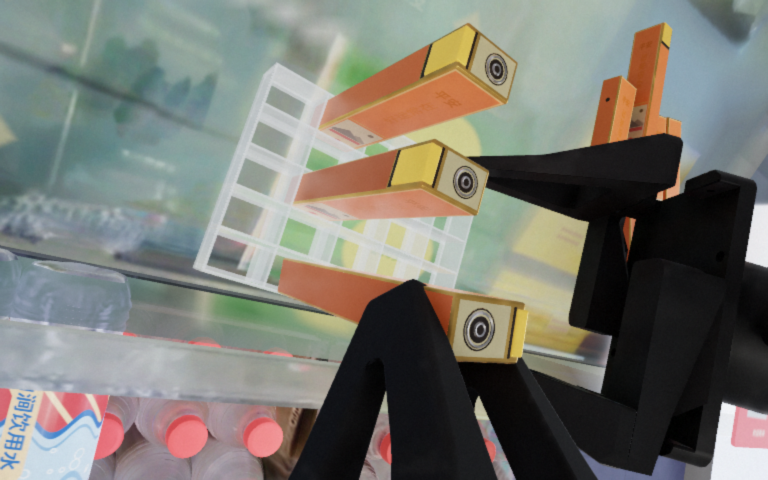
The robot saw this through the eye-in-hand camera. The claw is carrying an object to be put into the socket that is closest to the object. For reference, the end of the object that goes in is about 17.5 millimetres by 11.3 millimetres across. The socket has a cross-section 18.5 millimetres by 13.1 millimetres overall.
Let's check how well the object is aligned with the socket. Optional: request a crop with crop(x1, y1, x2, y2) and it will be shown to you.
crop(220, 170, 400, 350)
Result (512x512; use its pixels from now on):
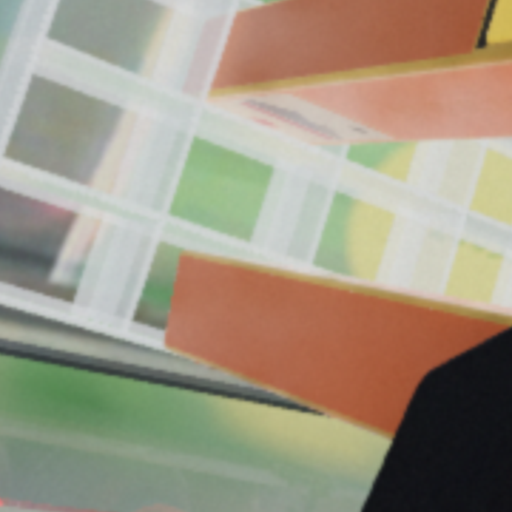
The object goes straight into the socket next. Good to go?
Not yet. Roll the object 9° clockwise, as seen from its back end. Then slide it straight in.
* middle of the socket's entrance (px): (219, 300)
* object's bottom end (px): (242, 308)
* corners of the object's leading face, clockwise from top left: (178, 247), (320, 270), (303, 366), (160, 349)
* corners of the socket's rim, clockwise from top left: (165, 222), (304, 270), (271, 374), (128, 332)
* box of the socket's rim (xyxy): [128, 222, 304, 374]
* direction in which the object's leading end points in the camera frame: [-0.53, -0.04, 0.84]
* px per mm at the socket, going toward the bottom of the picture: 8.6
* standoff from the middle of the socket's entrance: 6.7 mm
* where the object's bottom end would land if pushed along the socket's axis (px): (220, 303)
